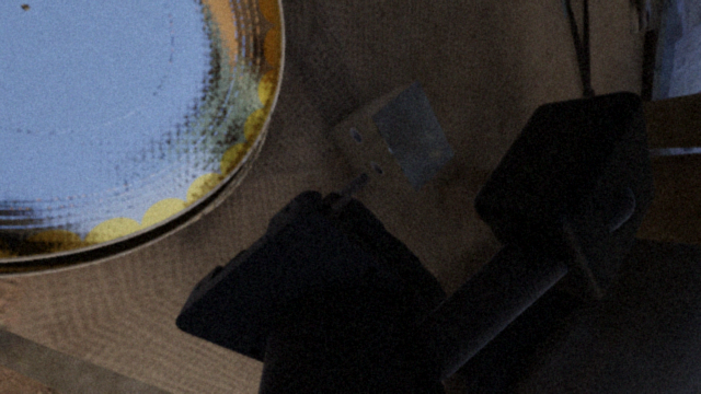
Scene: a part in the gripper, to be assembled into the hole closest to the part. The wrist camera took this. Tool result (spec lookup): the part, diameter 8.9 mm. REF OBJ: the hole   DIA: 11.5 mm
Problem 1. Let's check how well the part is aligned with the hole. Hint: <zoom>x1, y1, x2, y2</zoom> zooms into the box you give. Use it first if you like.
<zoom>290, 130, 400, 240</zoom>
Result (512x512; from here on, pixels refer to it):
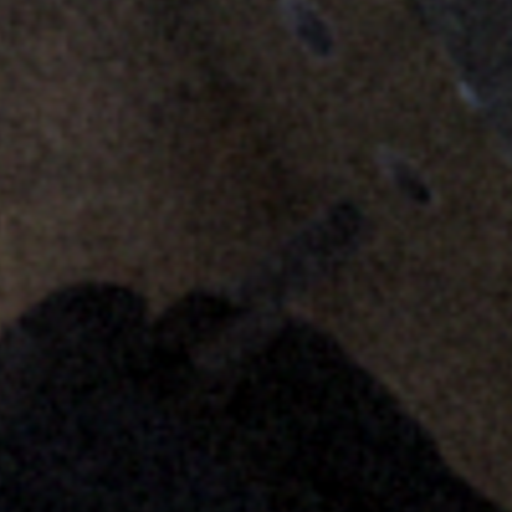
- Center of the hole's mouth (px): (406, 179)
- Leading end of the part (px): (362, 214)
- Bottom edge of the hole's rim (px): (429, 206)
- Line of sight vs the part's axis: 80°
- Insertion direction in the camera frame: [0.72, -0.65, 0.24]
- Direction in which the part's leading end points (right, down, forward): [0.79, -0.61, 0.07]
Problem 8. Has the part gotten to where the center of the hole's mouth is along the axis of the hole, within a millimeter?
No
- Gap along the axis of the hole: 8.9 mm
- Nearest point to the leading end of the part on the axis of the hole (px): (367, 213)
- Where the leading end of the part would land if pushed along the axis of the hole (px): (399, 180)
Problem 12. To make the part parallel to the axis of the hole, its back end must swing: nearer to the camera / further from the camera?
Nearer
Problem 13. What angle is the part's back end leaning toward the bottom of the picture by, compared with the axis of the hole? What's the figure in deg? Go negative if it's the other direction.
-4
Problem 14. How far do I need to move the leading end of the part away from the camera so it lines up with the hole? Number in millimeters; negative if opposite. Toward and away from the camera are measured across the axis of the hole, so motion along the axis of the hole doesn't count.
-2.2
